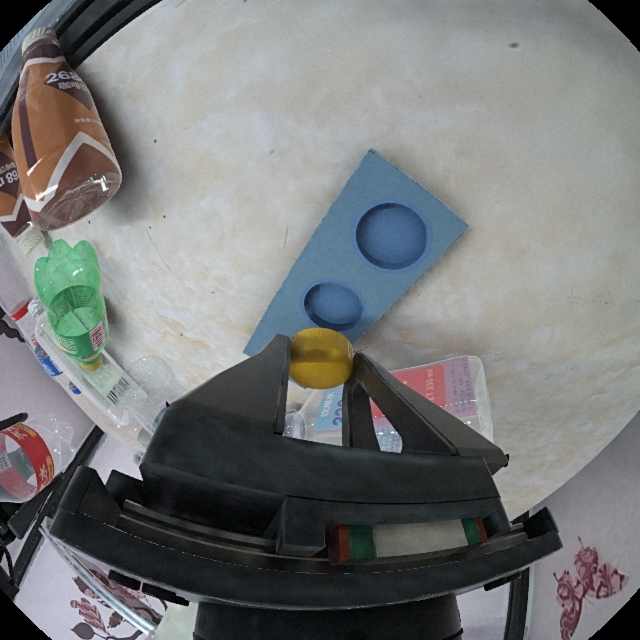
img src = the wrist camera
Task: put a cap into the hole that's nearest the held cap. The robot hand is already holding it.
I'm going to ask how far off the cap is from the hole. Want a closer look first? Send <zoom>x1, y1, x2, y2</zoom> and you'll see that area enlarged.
<zoom>230, 260, 390, 420</zoom>
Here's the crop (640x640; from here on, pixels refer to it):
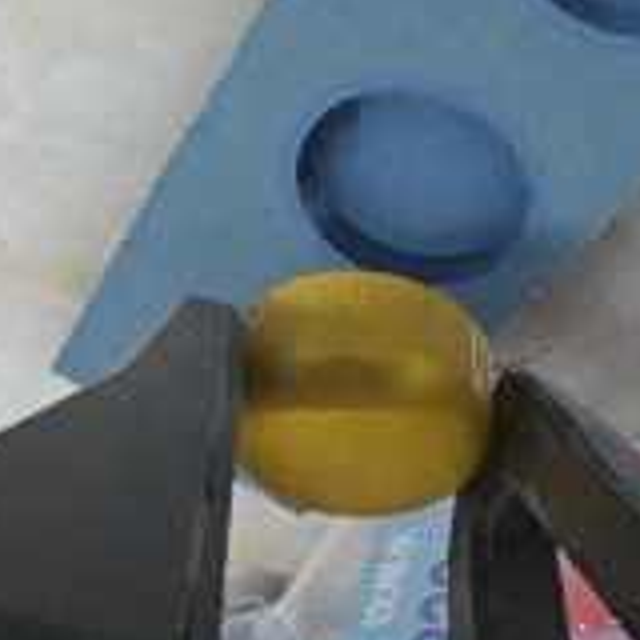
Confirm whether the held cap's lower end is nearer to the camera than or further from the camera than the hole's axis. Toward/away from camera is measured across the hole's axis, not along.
Further
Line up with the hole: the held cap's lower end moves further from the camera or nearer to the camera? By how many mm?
Nearer, 2.1 mm
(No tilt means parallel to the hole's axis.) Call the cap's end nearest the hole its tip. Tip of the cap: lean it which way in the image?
Right
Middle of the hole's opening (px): [411, 193]
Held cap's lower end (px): [359, 368]
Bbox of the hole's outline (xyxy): [296, 90, 530, 286]
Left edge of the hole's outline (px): [298, 153]
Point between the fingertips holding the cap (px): [354, 394]
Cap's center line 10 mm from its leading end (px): [353, 436]
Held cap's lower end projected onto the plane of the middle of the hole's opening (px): [416, 208]
